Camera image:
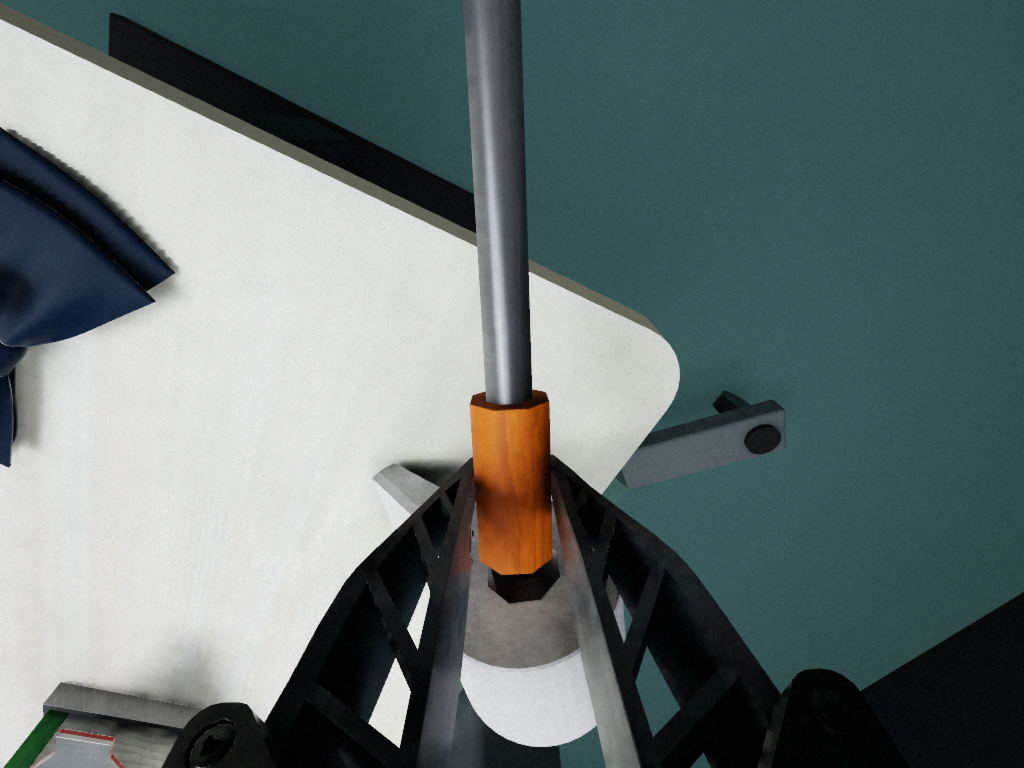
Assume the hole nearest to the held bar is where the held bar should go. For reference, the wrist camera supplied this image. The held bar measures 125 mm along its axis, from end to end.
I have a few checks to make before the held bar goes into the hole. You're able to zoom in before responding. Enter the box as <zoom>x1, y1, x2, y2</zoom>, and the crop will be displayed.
<zoom>370, 270, 780, 680</zoom>
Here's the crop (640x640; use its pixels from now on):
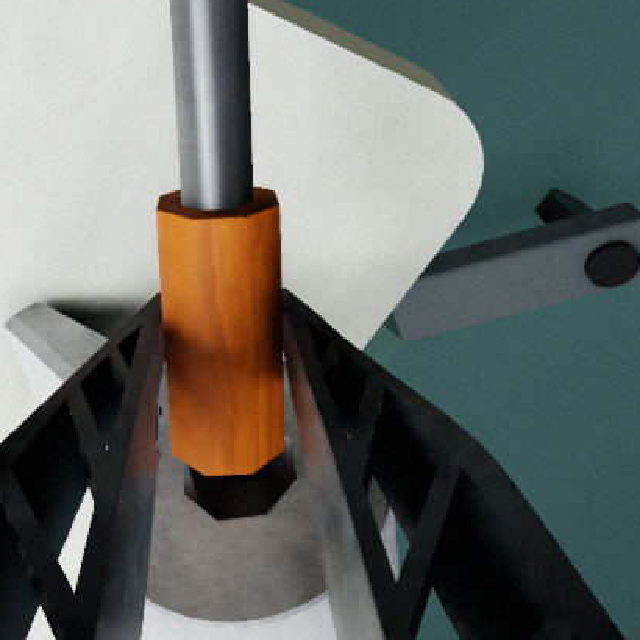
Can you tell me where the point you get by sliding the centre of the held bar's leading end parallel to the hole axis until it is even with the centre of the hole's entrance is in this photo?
(242, 499)
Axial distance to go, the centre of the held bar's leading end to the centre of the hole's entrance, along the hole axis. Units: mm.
15 mm
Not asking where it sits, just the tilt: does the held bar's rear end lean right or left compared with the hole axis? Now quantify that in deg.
right, 10°
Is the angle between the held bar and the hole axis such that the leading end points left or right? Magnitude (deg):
left, 10°
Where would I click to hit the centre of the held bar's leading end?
(228, 439)
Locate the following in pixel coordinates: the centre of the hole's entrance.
(238, 465)
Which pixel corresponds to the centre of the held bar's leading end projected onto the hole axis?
(224, 406)
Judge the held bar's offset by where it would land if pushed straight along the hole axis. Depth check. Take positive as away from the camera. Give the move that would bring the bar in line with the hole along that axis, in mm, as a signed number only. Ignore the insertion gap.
+7
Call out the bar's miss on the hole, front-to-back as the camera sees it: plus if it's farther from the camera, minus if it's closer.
-7 mm
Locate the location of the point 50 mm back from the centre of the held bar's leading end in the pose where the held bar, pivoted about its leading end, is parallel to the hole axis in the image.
(159, 159)
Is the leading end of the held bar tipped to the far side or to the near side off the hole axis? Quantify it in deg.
near side, 14°
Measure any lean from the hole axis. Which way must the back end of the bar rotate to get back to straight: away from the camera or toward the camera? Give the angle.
Toward the camera, 14°
